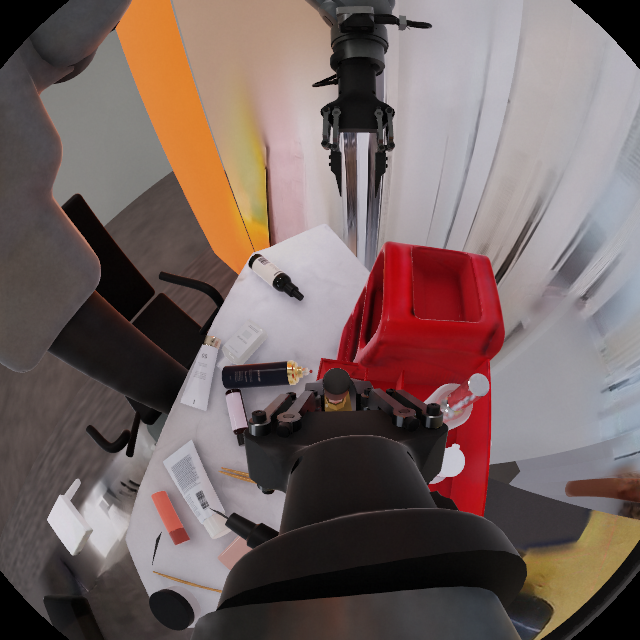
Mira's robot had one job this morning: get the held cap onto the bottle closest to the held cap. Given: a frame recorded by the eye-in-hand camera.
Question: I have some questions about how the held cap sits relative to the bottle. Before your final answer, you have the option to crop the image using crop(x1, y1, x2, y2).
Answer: crop(280, 340, 380, 440)
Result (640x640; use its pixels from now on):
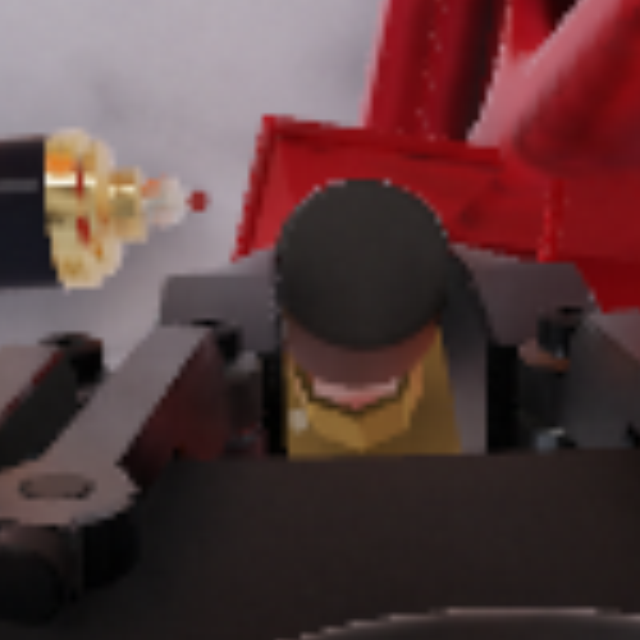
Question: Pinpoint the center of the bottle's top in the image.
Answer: [353, 356]
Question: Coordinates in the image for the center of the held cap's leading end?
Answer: [356, 309]
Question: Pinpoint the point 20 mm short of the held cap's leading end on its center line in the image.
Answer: [362, 268]
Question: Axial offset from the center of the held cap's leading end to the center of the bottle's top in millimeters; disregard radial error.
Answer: Unclear at this size: roughly 0 to 13 mm. A closer look would help.
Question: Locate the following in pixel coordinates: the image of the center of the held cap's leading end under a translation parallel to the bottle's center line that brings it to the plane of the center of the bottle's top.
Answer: [358, 318]
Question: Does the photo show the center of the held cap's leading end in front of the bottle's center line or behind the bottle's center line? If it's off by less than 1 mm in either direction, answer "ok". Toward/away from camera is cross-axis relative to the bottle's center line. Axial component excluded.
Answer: Behind
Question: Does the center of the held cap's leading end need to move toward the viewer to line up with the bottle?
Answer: Yes
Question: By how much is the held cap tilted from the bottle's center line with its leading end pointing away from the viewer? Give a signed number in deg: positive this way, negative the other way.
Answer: 3
